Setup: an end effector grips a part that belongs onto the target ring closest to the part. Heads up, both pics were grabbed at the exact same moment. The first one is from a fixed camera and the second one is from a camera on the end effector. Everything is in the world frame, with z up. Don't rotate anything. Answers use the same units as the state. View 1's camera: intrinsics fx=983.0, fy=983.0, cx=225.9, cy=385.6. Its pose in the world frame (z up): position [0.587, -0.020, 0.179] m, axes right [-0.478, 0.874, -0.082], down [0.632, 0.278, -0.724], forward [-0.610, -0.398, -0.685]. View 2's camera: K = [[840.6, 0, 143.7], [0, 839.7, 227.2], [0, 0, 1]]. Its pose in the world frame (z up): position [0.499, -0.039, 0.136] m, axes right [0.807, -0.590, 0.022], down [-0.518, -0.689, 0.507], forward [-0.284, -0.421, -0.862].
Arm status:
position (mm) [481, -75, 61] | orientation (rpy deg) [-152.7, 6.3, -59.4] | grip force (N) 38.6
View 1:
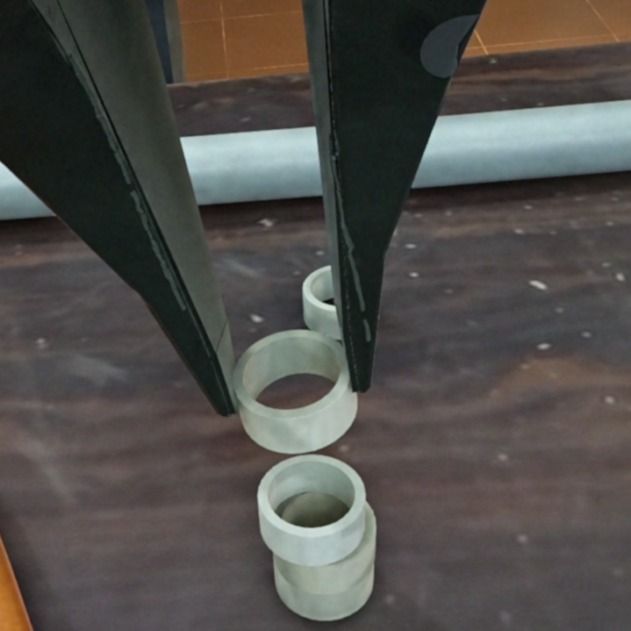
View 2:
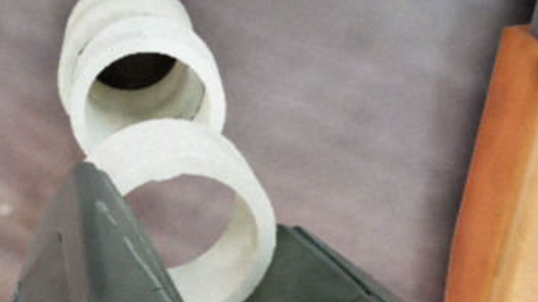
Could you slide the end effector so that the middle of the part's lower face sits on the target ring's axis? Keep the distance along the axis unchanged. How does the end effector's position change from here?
[0, 2, 0]
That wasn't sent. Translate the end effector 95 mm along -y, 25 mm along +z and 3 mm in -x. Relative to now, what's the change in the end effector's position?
[-3, -95, 25]
